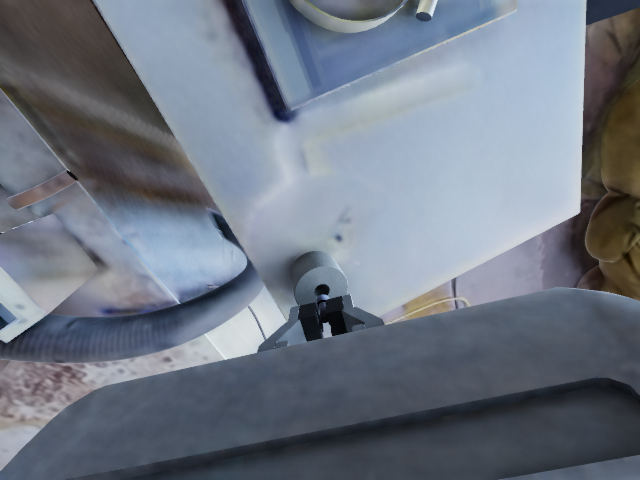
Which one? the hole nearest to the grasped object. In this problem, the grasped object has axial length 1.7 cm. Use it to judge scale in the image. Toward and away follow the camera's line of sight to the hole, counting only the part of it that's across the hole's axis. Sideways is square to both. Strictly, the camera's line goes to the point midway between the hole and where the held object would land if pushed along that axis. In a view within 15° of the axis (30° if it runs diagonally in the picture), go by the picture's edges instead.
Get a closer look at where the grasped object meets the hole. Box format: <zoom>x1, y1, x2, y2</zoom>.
<zoom>270, 250, 370, 350</zoom>
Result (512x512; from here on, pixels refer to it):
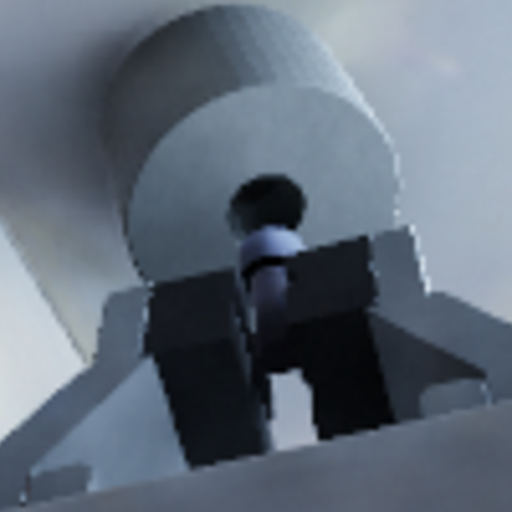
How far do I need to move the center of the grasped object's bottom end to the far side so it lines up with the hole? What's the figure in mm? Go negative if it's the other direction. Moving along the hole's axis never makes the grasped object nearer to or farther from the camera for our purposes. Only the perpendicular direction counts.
-3
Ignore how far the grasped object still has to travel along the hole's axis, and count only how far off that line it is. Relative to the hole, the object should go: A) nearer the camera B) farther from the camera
A
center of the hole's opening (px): (266, 210)
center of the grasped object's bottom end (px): (271, 254)
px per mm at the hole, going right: 8.4
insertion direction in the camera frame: [-0.23, -0.34, 0.91]
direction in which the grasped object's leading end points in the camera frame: [-0.04, -0.45, 0.89]
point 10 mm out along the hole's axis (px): (288, 256)
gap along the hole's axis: 5 mm
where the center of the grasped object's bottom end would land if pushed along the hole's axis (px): (261, 233)
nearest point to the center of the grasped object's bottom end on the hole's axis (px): (276, 230)
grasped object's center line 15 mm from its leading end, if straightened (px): (305, 331)
